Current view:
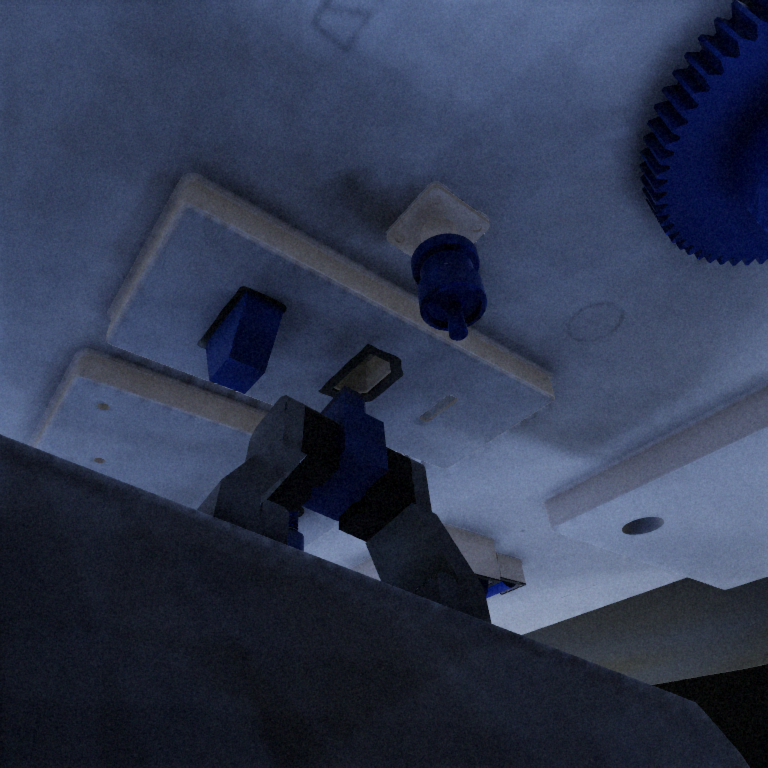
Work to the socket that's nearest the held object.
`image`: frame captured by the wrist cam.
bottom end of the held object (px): [339, 411]
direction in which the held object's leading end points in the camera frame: [-0.07, -0.61, 0.79]
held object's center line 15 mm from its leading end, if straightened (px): [340, 459]
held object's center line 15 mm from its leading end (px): [339, 451]
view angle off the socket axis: 51 deg
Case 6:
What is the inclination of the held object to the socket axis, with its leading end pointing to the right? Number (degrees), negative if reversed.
0
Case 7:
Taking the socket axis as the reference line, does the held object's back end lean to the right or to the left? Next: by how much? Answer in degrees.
0 deg
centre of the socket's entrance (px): [365, 378]
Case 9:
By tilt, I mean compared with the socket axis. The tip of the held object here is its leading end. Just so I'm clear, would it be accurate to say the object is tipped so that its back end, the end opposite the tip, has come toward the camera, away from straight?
Yes
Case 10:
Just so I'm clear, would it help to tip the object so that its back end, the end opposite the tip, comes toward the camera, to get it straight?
No
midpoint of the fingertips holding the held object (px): [339, 442]
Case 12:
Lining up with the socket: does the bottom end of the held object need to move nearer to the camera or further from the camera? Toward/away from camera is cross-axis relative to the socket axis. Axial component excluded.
nearer
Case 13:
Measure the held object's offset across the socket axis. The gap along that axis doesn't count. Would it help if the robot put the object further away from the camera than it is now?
No
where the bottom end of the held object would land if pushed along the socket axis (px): [339, 383]
